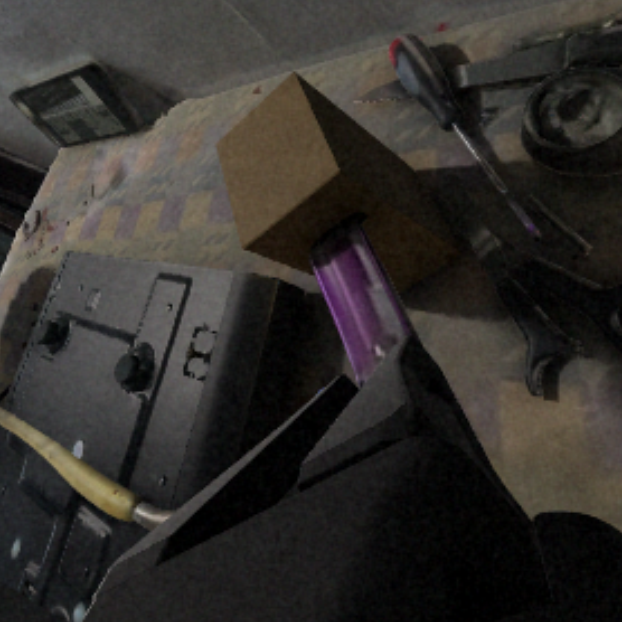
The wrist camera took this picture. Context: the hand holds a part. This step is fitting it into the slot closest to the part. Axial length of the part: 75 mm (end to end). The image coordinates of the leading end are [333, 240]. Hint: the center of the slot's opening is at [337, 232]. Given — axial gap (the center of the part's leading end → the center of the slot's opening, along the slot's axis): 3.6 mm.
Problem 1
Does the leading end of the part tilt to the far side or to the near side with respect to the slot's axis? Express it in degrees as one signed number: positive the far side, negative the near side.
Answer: -5
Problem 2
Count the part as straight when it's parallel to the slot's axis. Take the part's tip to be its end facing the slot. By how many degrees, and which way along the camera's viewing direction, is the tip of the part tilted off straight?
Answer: 5° toward the camera
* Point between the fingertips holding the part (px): [387, 372]
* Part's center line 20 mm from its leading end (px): [355, 291]
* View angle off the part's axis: 63°
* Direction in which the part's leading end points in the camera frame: [-0.34, -0.76, 0.56]
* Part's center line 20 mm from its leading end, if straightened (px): [352, 289]
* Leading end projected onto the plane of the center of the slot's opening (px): [330, 232]
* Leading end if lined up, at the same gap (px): [340, 240]
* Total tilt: 5°
